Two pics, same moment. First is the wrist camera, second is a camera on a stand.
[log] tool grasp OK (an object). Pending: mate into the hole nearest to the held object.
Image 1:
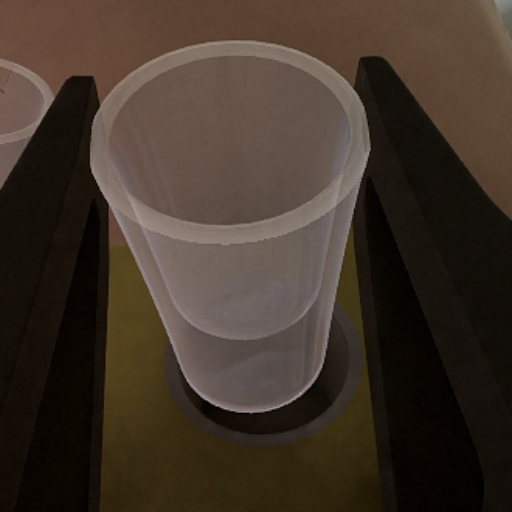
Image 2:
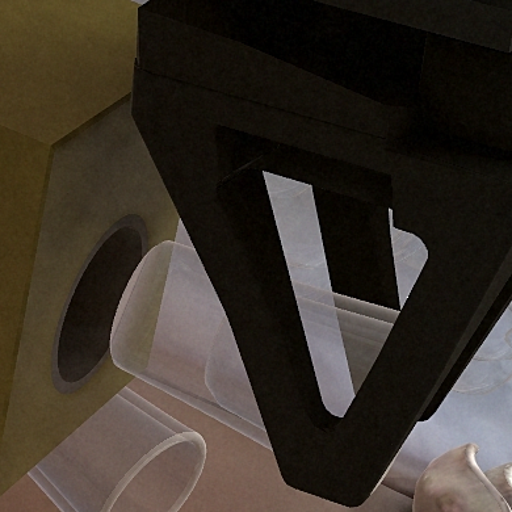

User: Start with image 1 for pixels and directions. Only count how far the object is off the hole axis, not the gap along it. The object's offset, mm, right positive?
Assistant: -1.8 mm

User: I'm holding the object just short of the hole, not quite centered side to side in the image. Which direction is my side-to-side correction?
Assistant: Rightward.

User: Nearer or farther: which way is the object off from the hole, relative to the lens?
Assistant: Nearer

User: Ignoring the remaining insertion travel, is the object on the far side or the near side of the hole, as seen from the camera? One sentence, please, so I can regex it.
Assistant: It is on the near side.

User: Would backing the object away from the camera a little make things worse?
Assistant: No
